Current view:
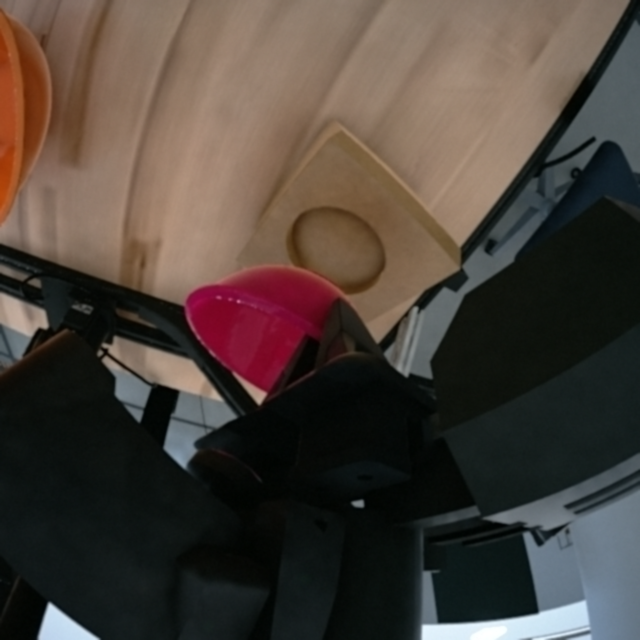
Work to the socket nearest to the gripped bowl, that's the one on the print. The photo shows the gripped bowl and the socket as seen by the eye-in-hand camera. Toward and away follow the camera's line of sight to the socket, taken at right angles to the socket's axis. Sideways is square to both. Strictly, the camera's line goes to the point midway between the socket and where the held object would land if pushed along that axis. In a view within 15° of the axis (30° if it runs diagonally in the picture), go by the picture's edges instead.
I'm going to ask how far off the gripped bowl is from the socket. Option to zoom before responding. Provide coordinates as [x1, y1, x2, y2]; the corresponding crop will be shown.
[170, 170, 430, 430]
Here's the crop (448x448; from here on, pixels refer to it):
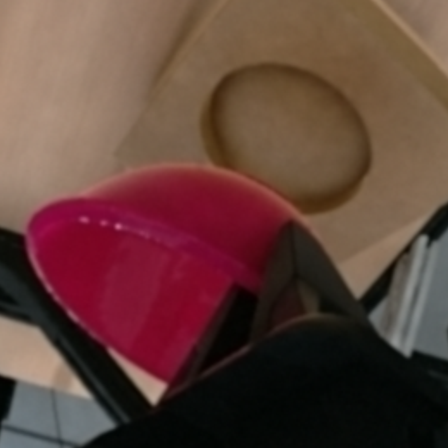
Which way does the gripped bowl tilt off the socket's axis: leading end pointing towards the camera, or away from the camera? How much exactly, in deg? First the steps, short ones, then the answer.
If it were straight, the gripped bowl would be seen about 47° from end-on
It's seen about 56° from end-on
Its tail end leans 56 - 47 = 9° away from the camera, so its leading end points towards the camera
Answer: towards, 9°
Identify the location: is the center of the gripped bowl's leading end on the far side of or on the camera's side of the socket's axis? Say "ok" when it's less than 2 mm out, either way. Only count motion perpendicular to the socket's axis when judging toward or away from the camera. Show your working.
Leading end at (245, 221), socket at (282, 145)
Gap along the axis ≈ 36.1 mm
Pushed straight in, it lands at (277, 164)
Its miss has a component of 19.1 px away from the camera
Scale that way ≈ 1.92 px/mm
Offset = 19.1 / 1.92 = 9.9 mm
Answer: far side
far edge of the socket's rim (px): (250, 200)
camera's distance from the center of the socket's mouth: 21.5 cm
